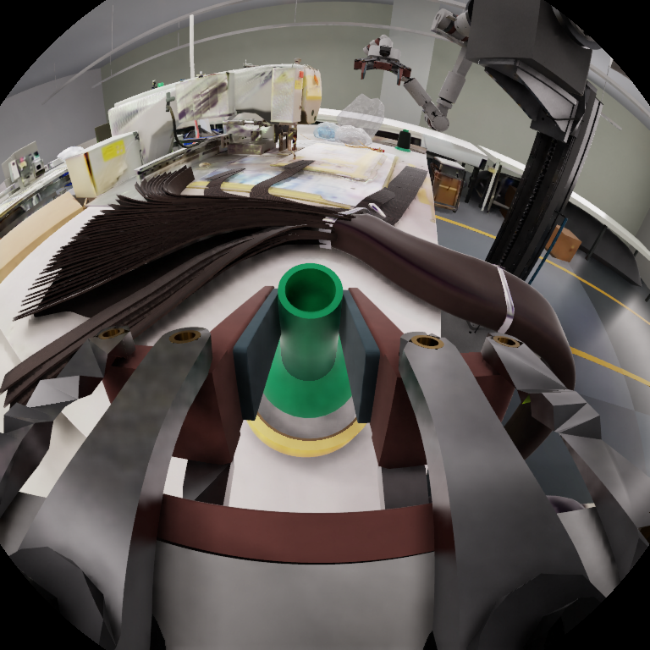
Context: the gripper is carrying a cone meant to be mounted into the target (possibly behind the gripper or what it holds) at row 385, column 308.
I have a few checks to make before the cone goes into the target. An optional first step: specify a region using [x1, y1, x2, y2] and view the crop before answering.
[160, 190, 490, 520]
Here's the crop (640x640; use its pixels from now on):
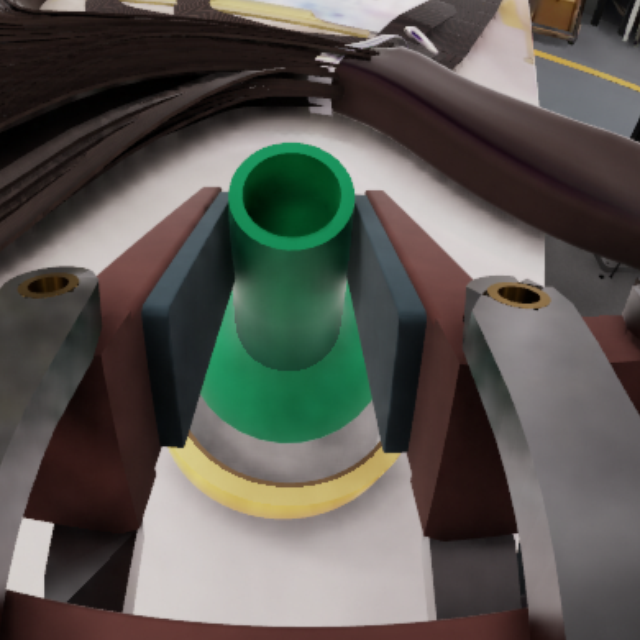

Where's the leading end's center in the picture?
[287, 341]

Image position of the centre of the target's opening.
[287, 380]

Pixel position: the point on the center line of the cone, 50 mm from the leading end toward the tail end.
[290, 289]

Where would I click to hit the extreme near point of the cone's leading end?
[282, 443]

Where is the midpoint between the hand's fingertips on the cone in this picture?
[292, 238]

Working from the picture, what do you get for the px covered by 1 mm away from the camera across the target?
2.4

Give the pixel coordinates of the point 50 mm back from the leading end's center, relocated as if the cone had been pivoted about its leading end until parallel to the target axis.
[293, 240]

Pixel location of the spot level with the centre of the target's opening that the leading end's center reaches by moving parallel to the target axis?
[286, 365]

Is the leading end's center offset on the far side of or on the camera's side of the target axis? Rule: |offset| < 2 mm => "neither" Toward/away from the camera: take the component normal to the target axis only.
Far side

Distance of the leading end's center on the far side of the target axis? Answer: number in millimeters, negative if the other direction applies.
6.5

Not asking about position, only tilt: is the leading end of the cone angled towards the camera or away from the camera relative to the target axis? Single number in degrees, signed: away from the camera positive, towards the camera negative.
17

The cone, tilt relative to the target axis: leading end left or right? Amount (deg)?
0 deg

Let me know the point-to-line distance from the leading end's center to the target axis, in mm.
6.5 mm
